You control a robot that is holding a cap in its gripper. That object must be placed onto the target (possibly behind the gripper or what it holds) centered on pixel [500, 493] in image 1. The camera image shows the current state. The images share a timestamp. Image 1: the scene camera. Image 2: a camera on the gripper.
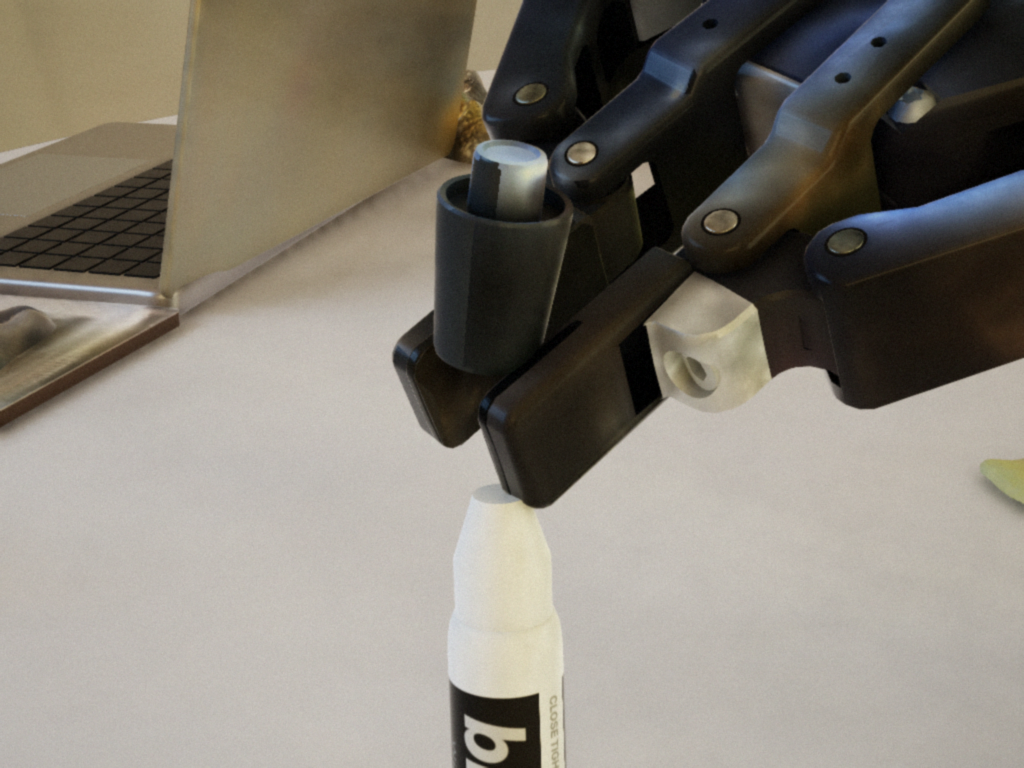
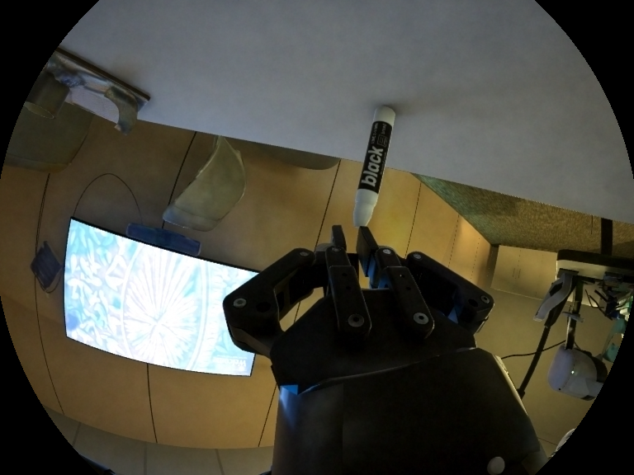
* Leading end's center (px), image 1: (486, 352)
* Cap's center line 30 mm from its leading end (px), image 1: (510, 155)
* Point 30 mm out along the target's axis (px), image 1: (492, 294)
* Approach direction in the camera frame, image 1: [0.03, 0.95, 0.31]
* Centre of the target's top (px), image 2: (359, 227)
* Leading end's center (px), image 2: (348, 253)
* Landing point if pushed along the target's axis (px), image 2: (355, 226)
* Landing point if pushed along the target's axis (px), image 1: (491, 486)

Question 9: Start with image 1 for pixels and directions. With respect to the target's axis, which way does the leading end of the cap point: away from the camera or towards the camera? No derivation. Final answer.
Away

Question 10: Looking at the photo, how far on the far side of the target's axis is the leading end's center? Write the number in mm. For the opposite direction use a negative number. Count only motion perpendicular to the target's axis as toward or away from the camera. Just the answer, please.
3

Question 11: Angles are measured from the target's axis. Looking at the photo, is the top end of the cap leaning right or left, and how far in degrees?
Right, 8°

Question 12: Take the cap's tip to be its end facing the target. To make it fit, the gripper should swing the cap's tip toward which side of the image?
Right

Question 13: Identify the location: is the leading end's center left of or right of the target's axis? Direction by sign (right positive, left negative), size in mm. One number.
-1

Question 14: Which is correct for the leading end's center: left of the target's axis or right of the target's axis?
Left
